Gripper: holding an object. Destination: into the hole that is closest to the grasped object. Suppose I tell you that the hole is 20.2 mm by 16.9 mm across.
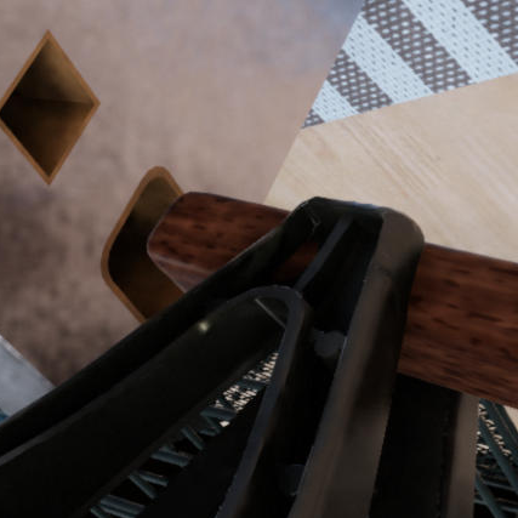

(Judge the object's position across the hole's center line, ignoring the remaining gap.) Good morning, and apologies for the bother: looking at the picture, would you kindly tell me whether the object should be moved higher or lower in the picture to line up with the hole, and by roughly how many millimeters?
Lower, by 1.8 mm
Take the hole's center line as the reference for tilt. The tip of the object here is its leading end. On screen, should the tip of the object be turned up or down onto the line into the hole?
down
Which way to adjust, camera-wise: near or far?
Far.
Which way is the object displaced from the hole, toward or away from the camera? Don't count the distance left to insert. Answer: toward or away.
toward
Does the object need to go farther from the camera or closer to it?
Farther from the camera, by 8.2 mm.
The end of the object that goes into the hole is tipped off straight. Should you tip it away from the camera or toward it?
toward
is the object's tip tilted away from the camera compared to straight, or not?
yes
